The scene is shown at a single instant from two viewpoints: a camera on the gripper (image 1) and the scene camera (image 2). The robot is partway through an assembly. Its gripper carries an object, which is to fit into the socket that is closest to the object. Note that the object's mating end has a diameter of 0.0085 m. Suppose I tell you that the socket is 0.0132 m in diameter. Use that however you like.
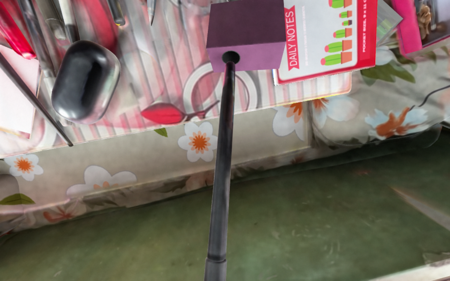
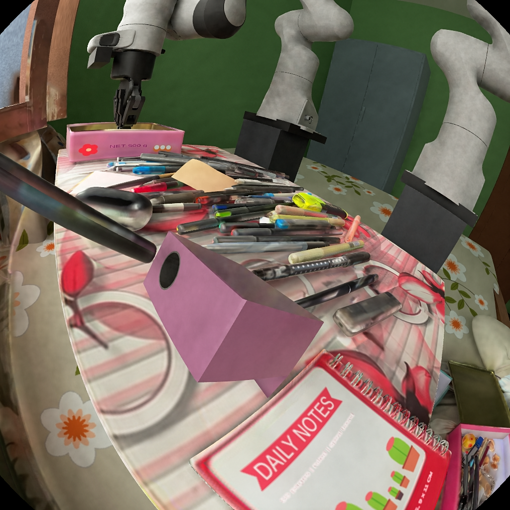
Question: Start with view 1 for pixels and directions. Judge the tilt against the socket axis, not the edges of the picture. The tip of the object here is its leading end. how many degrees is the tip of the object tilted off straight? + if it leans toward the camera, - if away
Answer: -3°
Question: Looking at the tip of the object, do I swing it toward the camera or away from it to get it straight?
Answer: Toward
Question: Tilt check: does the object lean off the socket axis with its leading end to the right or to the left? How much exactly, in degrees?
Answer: Right, 1°
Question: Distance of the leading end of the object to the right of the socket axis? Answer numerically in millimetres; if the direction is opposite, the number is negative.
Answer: -0.2
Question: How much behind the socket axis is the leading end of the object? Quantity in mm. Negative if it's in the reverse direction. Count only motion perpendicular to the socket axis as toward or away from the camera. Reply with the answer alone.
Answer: -3.0
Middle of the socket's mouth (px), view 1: (231, 58)
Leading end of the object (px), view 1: (230, 64)
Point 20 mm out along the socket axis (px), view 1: (229, 80)
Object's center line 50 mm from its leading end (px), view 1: (225, 126)
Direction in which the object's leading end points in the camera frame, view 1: [0.07, -0.94, 0.33]
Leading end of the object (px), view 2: (152, 255)
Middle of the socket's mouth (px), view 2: (169, 270)
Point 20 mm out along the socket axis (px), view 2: (118, 250)
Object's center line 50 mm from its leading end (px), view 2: (18, 183)
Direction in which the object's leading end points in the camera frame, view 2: [0.61, 0.39, 0.69]
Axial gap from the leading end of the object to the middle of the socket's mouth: 8.3 mm
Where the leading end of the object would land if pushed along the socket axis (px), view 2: (173, 263)
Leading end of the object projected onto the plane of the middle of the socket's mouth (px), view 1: (231, 55)
